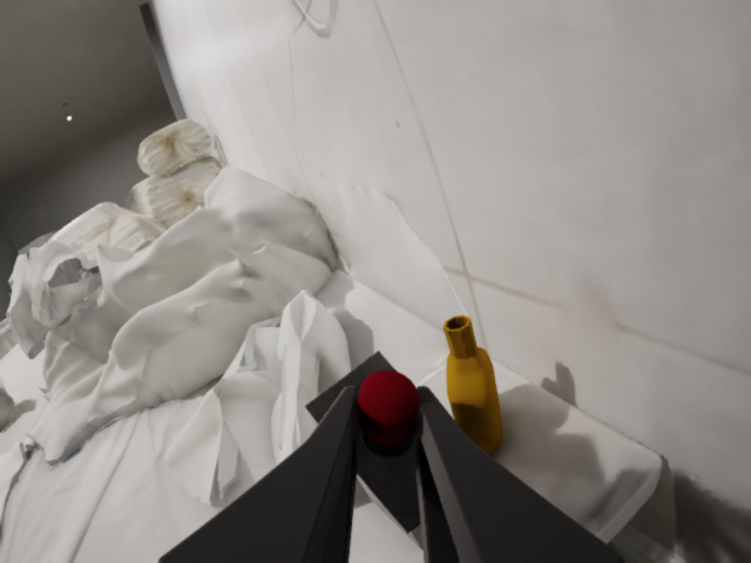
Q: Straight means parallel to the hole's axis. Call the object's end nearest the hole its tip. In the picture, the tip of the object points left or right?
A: left
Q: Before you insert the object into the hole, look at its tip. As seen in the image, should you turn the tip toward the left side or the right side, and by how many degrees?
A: The right side, 8 degrees
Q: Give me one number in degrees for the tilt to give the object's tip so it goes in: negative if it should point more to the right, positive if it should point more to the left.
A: -8°
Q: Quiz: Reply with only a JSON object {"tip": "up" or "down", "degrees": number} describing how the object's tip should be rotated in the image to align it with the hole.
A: {"tip": "up", "degrees": 3}
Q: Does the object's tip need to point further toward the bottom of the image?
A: No
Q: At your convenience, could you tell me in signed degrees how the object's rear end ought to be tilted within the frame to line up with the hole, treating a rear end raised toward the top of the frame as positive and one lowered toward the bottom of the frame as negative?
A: -3°
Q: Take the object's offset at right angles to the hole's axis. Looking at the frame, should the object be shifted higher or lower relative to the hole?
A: Lower
